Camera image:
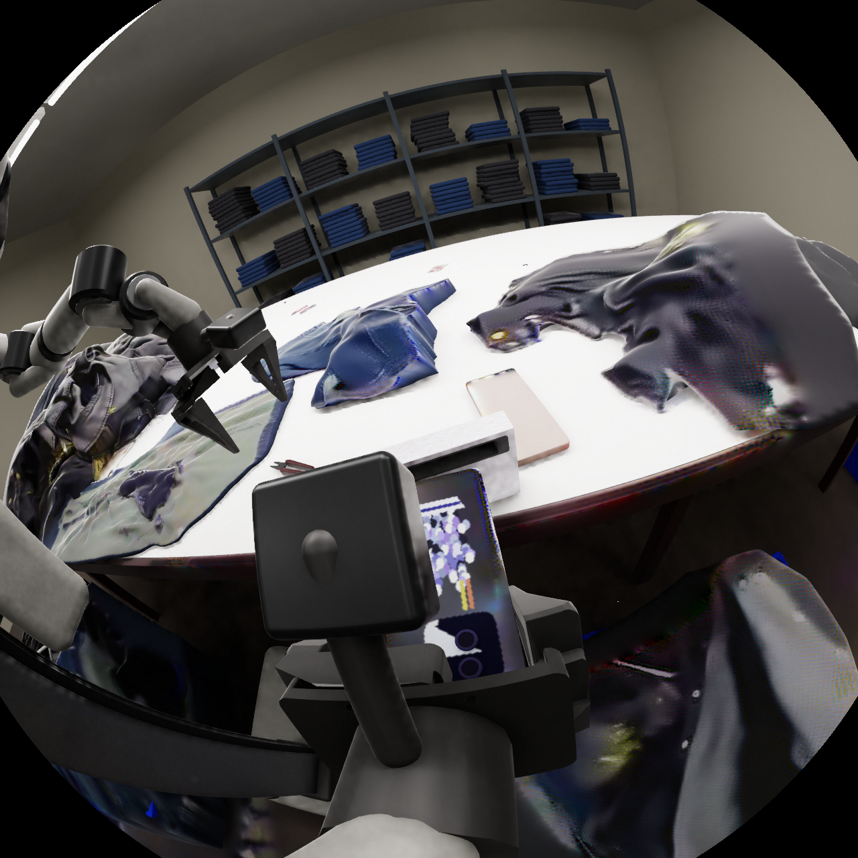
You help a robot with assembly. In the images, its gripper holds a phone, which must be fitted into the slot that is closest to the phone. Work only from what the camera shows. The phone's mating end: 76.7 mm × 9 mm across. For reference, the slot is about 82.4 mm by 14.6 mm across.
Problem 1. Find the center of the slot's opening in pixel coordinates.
(447, 462)
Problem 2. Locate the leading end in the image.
(432, 480)
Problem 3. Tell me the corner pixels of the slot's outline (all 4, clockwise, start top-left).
(394, 472), (496, 439), (498, 453), (400, 484)
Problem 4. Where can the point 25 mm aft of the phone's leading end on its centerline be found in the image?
(435, 506)
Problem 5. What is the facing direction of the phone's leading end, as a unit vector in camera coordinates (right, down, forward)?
[-0.08, -0.65, 0.76]
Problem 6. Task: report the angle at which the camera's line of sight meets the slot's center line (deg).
44
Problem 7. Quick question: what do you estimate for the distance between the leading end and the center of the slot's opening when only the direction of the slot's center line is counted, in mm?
6.3
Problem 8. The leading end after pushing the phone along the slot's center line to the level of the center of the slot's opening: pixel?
(430, 475)
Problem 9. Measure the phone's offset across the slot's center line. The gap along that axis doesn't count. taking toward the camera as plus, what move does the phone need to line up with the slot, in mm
+7.6 mm
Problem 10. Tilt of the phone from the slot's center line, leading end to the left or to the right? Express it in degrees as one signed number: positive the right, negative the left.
6
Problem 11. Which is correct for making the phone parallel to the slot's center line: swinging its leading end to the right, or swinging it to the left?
left
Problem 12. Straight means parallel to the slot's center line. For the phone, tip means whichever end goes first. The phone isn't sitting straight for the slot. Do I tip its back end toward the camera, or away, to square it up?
Toward
